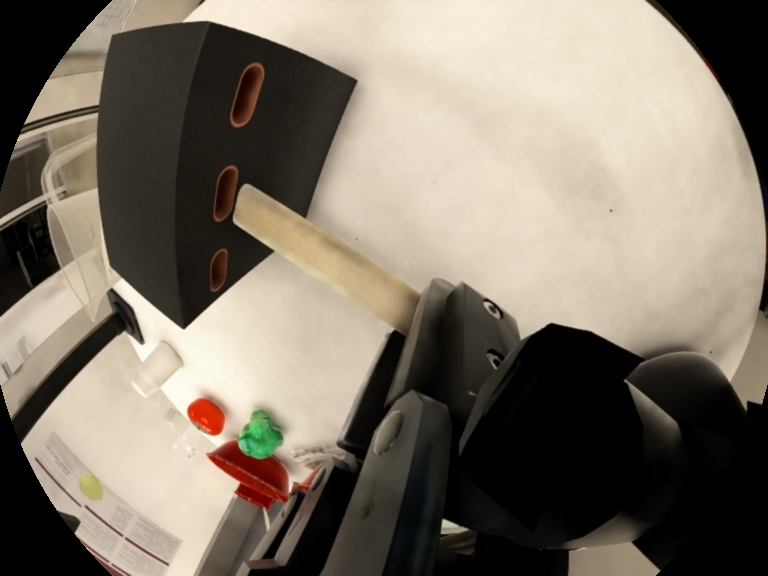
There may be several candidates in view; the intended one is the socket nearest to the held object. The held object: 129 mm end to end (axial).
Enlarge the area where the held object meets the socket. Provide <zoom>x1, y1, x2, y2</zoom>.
<zoom>180, 120, 440, 380</zoom>
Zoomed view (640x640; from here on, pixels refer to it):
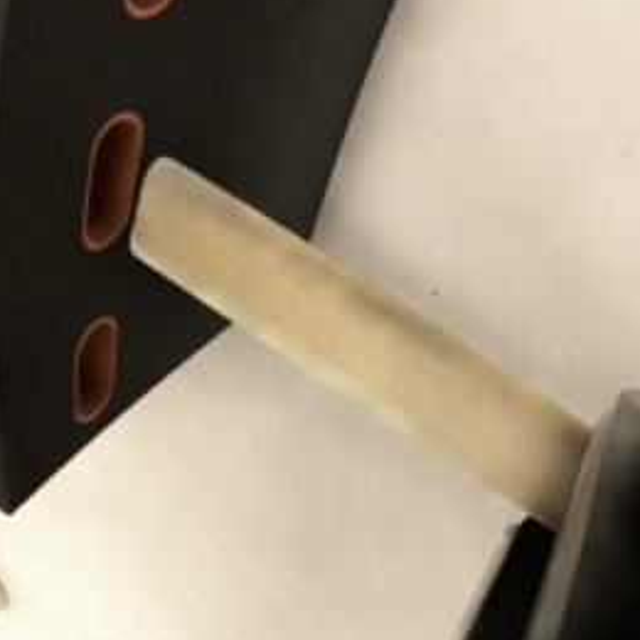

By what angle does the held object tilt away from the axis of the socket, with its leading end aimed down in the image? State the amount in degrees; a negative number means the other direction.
-6

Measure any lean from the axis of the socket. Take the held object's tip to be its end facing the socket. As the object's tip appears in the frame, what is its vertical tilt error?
Tip tilted up

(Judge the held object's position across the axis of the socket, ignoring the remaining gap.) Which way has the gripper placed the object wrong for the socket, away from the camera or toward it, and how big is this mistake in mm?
Away from the camera, 4 mm.

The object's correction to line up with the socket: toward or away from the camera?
Toward

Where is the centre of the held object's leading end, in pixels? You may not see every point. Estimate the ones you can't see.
(146, 203)

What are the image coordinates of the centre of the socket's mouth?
(112, 182)

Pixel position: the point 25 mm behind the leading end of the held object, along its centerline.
(313, 314)

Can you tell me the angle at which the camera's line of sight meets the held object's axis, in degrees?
58

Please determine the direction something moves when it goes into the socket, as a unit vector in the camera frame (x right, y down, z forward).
[-0.89, -0.45, -0.04]

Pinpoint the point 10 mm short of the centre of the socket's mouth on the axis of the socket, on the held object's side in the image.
(177, 214)

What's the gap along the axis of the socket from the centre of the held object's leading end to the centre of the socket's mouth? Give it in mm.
3 mm

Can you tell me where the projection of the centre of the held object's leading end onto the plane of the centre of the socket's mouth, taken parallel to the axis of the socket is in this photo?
(126, 193)
